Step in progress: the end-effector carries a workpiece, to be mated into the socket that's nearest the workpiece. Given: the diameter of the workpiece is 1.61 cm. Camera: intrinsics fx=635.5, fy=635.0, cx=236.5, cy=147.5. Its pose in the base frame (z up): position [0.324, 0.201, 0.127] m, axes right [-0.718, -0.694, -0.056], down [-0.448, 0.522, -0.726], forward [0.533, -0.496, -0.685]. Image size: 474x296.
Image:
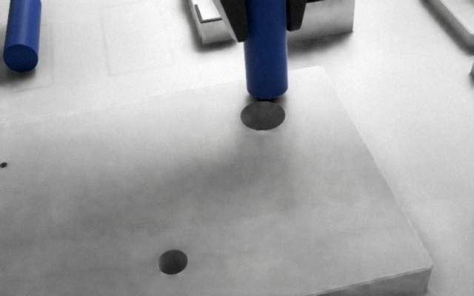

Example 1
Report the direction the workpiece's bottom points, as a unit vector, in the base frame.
[-0.07, 0.04, -1.00]
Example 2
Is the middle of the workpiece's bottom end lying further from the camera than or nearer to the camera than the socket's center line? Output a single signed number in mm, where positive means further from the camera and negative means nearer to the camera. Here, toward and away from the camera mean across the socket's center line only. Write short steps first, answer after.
Bottom at (267, 87), socket at (262, 115)
Gap along the axis ≈ 2.9 mm
Pushed straight in, it lands at (267, 93)
Its miss has a component of 21.6 px further from the camera
Scale that way ≈ 1.65 px/mm
Offset = 21.6 / 1.65 = 13.1 mm
So: 13.1
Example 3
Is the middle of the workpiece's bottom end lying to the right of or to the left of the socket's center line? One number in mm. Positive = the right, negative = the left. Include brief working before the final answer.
Bottom at (267, 87), socket at (262, 115)
Gap along the axis ≈ 2.9 mm
Pushed straight in, it lands at (267, 93)
Its miss has a component of 5.6 px to the right
Scale that way ≈ 2.6 px/mm
Offset = 5.6 / 2.6 = 2.2 mm
So: 2.2
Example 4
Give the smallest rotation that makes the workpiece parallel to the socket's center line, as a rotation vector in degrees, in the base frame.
[-2, -4, 0]
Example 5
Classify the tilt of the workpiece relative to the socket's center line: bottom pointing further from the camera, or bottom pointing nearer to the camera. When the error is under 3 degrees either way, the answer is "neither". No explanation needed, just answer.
nearer
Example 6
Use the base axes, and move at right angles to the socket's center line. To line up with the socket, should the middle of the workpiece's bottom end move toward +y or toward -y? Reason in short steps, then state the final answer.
Move to the right ≈ -2.2 mm, along [-0.73, -0.69, 0.00]
Move further from the camera ≈ -13.1 mm, along [0.69, -0.73, 0.00]
y: -2.2 × -0.69 + -13.1 × -0.73 = 11.1 mm
So: +y
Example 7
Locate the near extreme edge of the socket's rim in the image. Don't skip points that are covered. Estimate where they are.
(263, 130)
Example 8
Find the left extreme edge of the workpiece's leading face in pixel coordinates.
(246, 88)
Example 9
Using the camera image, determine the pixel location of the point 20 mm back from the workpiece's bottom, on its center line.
(265, 42)
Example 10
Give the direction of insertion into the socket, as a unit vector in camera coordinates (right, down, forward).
[0.06, 0.73, 0.69]
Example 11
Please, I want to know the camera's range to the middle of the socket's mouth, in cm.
24.1 cm
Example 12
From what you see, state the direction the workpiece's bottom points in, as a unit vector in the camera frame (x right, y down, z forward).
[0.08, 0.78, 0.63]
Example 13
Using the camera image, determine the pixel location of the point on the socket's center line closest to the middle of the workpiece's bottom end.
(262, 109)
